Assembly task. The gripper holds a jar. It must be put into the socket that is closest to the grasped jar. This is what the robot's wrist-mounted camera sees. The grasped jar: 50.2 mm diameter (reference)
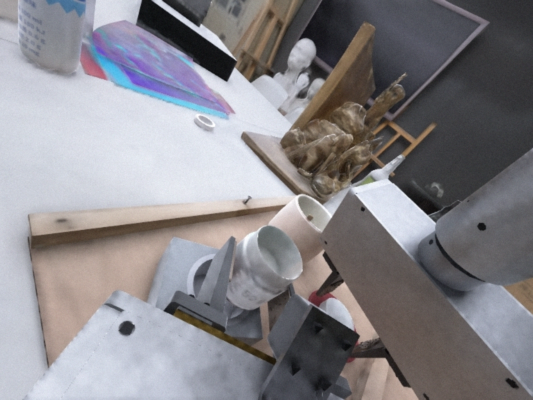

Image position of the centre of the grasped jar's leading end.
(242,279)
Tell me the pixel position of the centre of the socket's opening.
(223,285)
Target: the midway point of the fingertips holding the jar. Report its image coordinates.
(252,266)
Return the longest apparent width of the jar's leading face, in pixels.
61 px
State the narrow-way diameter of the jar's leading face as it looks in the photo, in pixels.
45 px
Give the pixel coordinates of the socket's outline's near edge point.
(200,306)
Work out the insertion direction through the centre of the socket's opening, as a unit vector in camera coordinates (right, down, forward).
[-0.57, 0.67, 0.49]
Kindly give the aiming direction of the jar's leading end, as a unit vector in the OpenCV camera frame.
[-0.62, 0.61, 0.49]
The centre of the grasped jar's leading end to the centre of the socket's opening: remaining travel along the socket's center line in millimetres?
12.6 mm
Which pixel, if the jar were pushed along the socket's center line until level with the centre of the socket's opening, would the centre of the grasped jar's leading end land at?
(235,286)
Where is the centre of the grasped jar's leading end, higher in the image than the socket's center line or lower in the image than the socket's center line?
Lower
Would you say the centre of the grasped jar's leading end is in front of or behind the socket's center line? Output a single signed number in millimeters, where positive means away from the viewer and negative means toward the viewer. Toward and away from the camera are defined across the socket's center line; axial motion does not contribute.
9.0
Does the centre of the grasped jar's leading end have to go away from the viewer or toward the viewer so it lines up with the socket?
Toward
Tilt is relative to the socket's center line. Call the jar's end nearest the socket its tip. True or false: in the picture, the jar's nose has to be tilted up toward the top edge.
False
